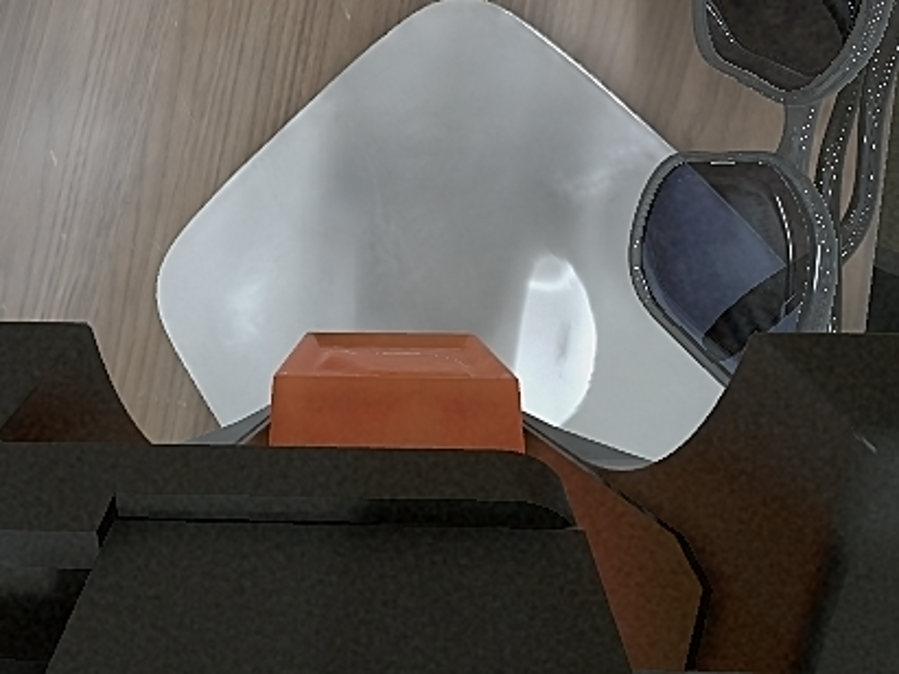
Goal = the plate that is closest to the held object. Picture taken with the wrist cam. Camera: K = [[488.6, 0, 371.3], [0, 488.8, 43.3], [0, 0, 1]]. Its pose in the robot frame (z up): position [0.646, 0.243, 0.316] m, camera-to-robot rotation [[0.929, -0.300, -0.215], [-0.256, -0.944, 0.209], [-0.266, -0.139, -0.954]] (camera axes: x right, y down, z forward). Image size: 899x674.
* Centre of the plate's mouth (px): (453,325)
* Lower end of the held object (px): (391,435)
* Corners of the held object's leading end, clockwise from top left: (306,331), (475,333), (488,555), (295,551)
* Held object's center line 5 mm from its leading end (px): (391,441)
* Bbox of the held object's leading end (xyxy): [295, 331, 488, 555]
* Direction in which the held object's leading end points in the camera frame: [0.02, 0.37, 0.93]
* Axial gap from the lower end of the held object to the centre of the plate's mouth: 47 mm
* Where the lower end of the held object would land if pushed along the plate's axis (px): (418,360)
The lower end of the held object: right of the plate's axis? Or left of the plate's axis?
Left
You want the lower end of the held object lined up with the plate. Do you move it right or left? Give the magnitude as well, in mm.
Right, 9 mm
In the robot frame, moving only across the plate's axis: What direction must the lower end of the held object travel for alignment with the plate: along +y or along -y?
+y
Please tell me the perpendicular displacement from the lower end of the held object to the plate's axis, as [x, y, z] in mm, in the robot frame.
[17.1, 9.8, 0.0]
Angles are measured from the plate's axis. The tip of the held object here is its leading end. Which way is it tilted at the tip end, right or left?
left
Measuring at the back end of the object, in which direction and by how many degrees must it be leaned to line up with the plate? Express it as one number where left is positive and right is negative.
+9°
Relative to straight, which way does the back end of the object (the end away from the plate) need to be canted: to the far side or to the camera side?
Far side
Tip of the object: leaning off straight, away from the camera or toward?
Away
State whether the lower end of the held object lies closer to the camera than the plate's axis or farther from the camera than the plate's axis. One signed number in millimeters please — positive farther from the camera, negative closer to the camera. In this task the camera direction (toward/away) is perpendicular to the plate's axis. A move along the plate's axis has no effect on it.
18
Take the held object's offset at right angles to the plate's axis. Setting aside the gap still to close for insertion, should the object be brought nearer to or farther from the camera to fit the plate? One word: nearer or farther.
nearer
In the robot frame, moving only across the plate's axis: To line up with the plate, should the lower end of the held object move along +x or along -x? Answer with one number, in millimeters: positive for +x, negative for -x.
17
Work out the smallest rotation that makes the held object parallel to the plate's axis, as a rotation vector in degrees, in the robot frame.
[9, -17, 0]
